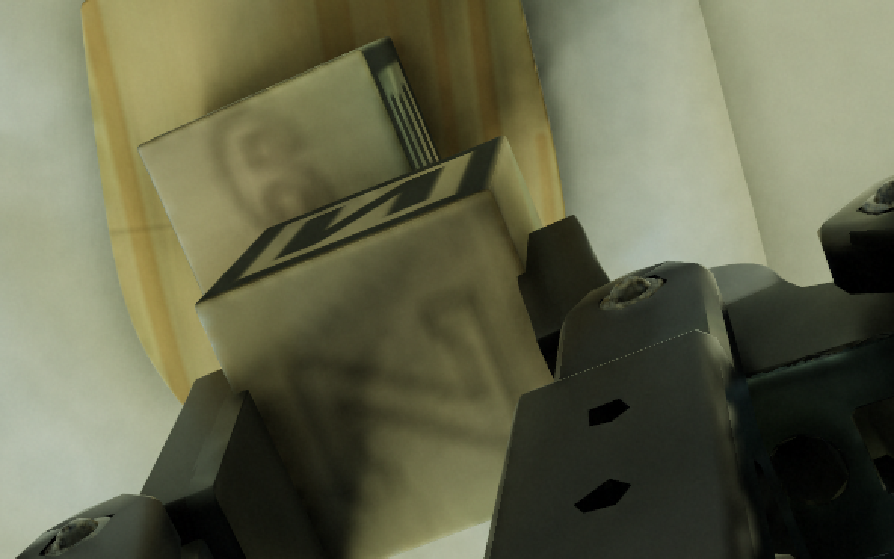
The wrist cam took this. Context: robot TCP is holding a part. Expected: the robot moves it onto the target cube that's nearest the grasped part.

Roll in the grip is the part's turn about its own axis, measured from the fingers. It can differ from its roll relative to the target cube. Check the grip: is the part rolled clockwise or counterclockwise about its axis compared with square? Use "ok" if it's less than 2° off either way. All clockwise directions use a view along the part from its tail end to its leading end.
ok

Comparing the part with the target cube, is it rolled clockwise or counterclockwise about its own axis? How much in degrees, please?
Clockwise, 1°

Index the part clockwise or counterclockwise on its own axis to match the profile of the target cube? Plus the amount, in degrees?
Counterclockwise, 1°

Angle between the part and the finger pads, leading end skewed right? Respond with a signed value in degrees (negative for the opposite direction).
5

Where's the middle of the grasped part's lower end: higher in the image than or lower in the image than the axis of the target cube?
Lower

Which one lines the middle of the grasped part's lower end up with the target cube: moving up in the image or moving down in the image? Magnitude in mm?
Up, 9.0 mm

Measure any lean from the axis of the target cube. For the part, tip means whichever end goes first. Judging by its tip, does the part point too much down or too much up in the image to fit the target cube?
up

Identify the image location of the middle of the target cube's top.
(296, 212)

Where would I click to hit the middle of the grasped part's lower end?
(434, 299)

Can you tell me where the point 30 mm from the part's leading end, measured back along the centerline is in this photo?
(408, 388)

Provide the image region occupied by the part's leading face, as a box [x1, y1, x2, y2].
[263, 133, 602, 459]

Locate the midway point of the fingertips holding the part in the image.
(426, 377)

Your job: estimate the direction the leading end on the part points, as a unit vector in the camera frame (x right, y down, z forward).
[0.00, -0.17, 0.98]

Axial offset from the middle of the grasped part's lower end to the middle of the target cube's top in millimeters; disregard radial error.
Unclear when looking along the axis: probably 0 to 9 mm. A look from the side would settle it.

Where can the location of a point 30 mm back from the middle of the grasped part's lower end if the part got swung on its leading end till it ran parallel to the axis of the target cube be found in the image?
(409, 377)

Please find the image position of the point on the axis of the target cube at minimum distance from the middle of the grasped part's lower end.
(287, 222)

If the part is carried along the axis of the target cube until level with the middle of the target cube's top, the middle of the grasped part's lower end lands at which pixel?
(438, 287)

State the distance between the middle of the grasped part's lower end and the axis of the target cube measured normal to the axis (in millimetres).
18.9 mm
